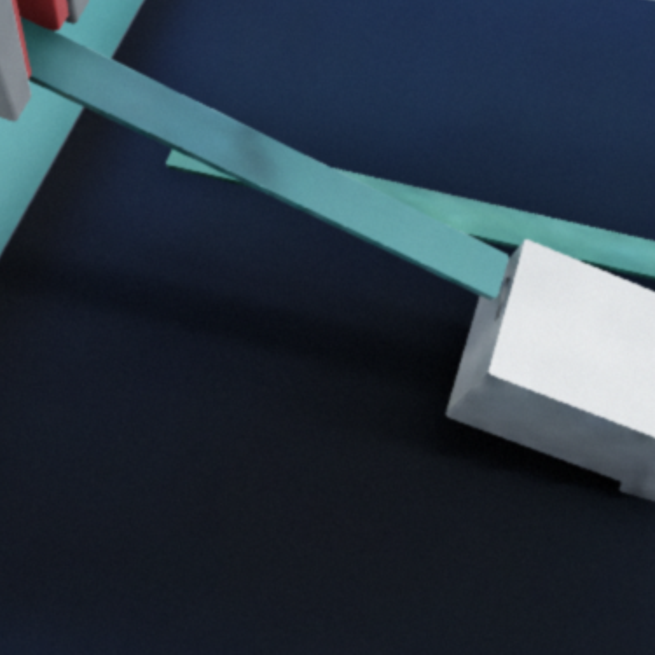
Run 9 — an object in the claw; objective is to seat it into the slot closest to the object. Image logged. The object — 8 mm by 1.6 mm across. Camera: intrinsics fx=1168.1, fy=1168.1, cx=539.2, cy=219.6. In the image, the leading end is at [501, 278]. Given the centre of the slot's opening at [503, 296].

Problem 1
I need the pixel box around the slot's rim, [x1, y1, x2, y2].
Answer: [493, 269, 512, 323]
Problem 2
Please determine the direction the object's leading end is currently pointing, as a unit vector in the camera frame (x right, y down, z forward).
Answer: [0.85, 0.43, 0.30]
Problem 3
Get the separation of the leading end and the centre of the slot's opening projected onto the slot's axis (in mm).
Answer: 2.1 mm
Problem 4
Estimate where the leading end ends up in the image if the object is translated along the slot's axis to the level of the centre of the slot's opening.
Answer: [513, 283]
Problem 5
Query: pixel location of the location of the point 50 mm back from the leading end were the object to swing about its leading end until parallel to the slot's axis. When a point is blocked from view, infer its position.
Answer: [195, 155]
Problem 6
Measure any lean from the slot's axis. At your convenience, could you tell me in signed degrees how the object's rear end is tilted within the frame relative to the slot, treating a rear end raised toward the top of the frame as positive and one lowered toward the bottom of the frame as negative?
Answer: +4°
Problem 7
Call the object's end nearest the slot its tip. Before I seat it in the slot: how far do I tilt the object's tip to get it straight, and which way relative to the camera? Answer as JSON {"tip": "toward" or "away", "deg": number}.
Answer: {"tip": "toward", "deg": 6}
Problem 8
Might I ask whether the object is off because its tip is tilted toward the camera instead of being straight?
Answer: No
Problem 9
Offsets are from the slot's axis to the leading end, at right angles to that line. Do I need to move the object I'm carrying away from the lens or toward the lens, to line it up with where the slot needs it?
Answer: I need to move it away from the lens.
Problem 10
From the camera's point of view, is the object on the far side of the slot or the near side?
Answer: The near side
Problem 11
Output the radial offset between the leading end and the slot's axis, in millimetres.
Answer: 4.8 mm
